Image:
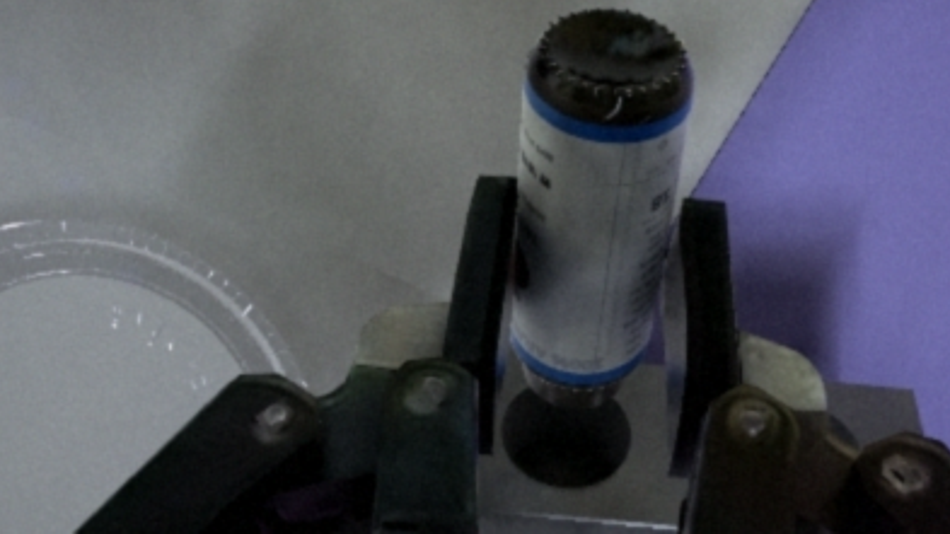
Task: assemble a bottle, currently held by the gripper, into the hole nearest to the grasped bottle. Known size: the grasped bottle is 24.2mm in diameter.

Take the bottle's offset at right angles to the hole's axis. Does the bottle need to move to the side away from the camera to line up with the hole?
Yes
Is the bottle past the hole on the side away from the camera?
No
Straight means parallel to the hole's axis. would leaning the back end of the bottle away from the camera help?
yes
